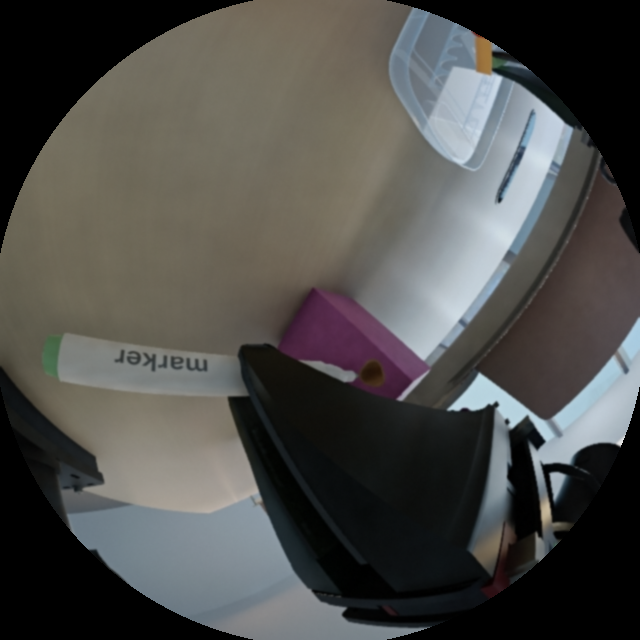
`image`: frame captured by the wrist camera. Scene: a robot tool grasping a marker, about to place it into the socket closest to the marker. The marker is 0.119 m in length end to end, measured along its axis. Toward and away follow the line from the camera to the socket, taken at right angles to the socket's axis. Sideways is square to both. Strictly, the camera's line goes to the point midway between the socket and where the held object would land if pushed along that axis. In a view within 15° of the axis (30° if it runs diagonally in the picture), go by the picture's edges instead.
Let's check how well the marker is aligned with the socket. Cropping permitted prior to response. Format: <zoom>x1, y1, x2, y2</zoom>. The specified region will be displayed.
<zoom>290, 310, 390, 410</zoom>
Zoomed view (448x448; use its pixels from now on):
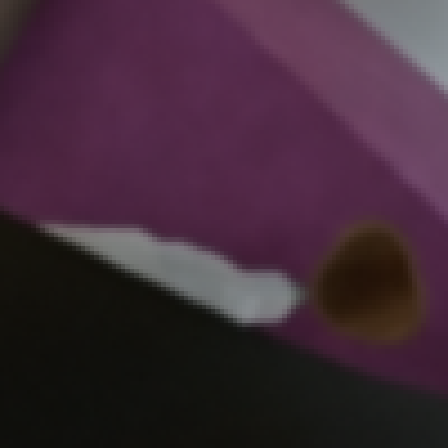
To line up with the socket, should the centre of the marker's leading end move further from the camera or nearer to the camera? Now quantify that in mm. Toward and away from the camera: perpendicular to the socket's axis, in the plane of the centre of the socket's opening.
nearer, 0.6 mm
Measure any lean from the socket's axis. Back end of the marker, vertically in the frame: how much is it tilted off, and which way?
8°, up
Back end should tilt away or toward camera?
toward
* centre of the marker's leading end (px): (303, 294)
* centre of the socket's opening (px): (368, 286)
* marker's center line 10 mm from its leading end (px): (243, 297)
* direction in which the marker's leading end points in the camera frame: [0.73, 0.15, 0.66]
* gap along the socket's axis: 14.3 mm
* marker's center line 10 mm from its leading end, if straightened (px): (255, 308)
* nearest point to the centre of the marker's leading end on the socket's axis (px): (312, 304)
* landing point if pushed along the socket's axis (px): (361, 277)
